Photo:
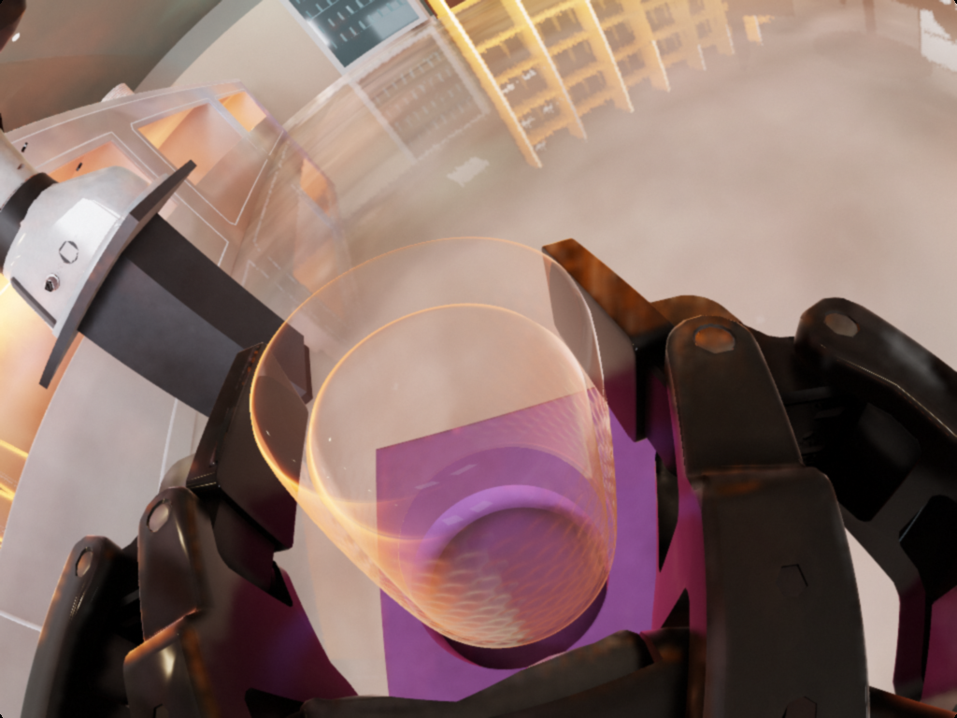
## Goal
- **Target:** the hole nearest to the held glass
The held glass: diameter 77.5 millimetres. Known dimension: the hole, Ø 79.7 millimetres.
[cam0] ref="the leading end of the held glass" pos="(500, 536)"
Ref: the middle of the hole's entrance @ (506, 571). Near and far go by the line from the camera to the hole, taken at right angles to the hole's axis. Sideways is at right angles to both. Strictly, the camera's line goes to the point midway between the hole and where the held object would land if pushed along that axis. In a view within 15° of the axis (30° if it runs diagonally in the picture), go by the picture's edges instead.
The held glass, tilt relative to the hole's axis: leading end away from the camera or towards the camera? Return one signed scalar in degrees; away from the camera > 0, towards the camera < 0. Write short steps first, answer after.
Leading end at (500, 536)
50 mm back along its center line: (464, 463)
If it were straight, that would be at (460, 461)
The difference has a component of 3.3 px towards the camera
At about 3.36 px/mm, that's 3.3 / 3.36 = 1.0 mm
Its back end leans asin(1.0 / 50) = 1° that way, so its leading end points away from the camera
=> +1

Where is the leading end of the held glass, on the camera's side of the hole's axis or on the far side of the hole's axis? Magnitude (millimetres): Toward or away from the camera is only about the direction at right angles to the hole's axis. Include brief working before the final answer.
Leading end at (500, 536), hole at (506, 571)
Gap along the axis ≈ 28.0 mm
Pushed straight in, it lands at (513, 561)
Its miss has a component of 5.8 px away from the camera
Scale that way ≈ 2.3 px/mm
Offset = 5.8 / 2.3 = 2.5 mm
=> 2.5 mm to the far side

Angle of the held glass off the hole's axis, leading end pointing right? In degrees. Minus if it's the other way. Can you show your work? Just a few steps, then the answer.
Leading end at (500, 536)
50 mm back along its center line: (464, 463)
If it were straight, that would be at (460, 461)
The difference has a component of 2.2 px right
At about 4.15 px/mm, that's 2.2 / 4.15 = 0.5 mm
Its back end leans asin(0.5 / 50) = 1° that way, so its leading end points left
=> -1

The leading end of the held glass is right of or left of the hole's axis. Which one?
right
